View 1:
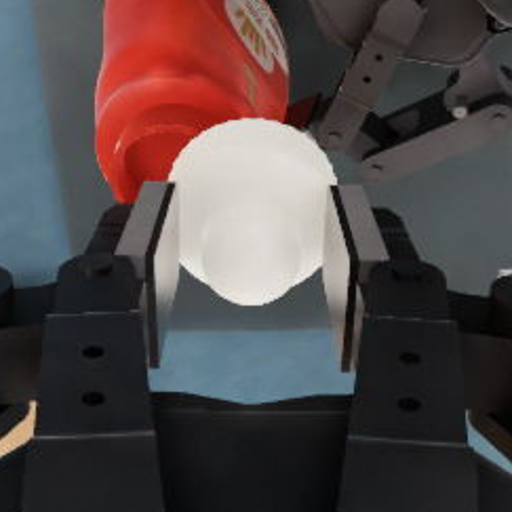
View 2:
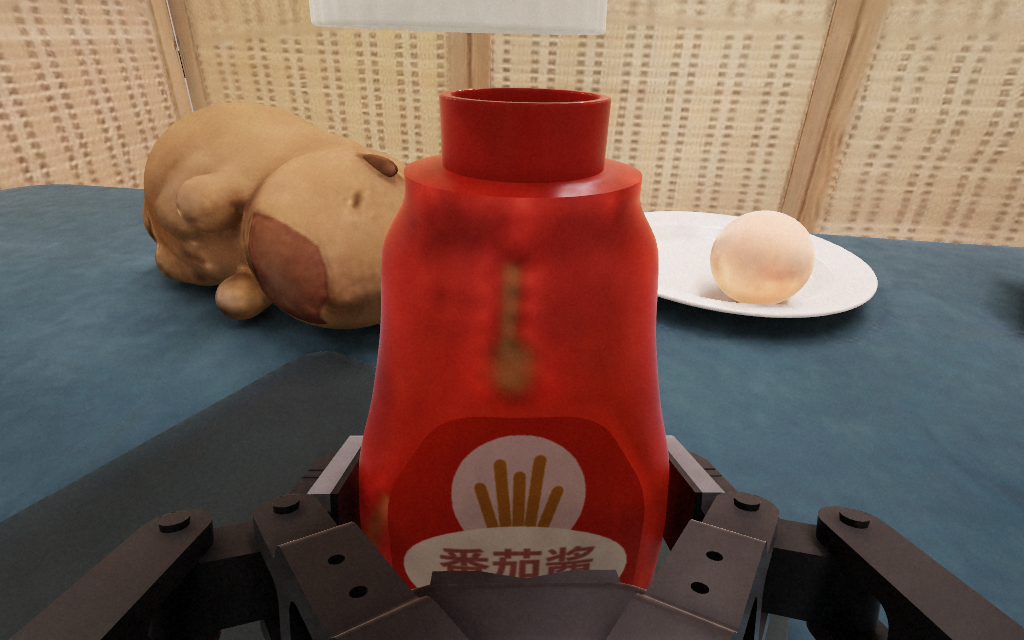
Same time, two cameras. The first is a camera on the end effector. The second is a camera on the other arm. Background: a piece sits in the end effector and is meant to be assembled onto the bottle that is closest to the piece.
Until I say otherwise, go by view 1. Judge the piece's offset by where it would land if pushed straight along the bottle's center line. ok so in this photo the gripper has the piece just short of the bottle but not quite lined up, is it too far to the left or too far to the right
too far to the right
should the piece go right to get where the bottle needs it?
no
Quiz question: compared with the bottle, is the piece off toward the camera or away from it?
Toward it
